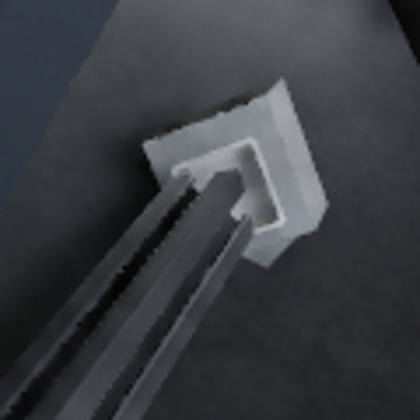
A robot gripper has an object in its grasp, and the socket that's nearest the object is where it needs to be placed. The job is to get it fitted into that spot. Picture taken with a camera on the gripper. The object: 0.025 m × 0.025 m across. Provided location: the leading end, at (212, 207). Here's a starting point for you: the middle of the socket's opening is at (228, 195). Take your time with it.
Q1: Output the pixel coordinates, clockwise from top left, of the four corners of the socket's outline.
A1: (175, 170), (251, 142), (281, 220), (206, 245)
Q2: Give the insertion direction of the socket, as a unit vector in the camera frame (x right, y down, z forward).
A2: [0.33, -0.46, 0.82]
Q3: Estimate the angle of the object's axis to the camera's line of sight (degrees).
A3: 31.8
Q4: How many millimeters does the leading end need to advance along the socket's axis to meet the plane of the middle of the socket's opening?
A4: Hard to tell at this size: about 2 to 36 mm. A closer look would settle it.
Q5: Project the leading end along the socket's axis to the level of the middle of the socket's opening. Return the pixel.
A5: (222, 194)
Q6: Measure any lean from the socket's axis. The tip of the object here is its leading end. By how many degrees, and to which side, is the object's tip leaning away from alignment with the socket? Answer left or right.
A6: 3.7 degrees, right
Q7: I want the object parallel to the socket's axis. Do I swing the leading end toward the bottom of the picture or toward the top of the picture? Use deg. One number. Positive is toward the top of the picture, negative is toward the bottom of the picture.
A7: -8.6
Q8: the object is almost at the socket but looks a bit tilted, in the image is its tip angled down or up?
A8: its tip is angled up.
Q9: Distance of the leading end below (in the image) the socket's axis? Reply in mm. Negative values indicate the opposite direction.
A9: 0
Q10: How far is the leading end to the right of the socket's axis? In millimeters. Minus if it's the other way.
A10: -2
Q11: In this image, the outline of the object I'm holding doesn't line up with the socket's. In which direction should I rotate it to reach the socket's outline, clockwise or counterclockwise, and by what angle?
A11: Counterclockwise, 10.9°.
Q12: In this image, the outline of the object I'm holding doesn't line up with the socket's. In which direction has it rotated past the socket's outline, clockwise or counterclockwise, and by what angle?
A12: Clockwise, 10.9°.
